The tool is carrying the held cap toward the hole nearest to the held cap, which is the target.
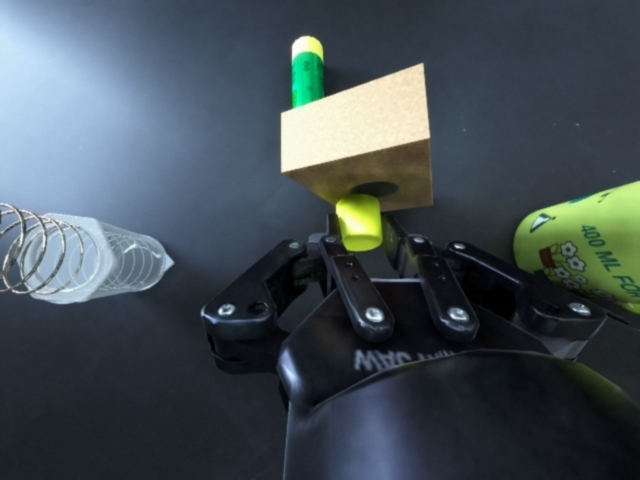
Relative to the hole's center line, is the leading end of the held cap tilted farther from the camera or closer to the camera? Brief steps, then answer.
If it were straight, the held cap would be seen about 75° from end-on
It's seen about 58° from end-on
Its back end leans 75 - 58 = 17° closer to the camera, so its leading end points farther from the camera
Answer: farther
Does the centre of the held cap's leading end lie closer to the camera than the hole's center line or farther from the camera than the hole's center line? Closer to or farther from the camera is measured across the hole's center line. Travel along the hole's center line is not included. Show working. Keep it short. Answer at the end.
Leading end at [357, 206], hole at [373, 190]
Gap along the axis ≈ 5.8 mm
Pushed straight in, it lands at [357, 198]
Its miss has a component of 6.2 px farther from the camera
Scale that way ≈ 0.44 px/mm
Offset = 6.2 / 0.44 = 14.1 mm
Answer: farther
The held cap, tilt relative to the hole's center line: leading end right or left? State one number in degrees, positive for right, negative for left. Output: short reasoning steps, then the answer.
Leading end at [357, 206]
20 mm back along its center line: [359, 231]
If it were straight, that would be at [358, 233]
The difference has a component of 0.7 px right
At about 1.44 px/mm, that's 0.7 / 1.44 = 0.5 mm
Its back end leans asin(0.5 / 20) = 1° that way, so its leading end points left
Answer: -1
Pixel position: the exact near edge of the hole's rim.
[374, 182]
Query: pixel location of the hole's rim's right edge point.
[398, 188]
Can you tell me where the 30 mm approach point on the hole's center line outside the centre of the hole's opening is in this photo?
[376, 235]
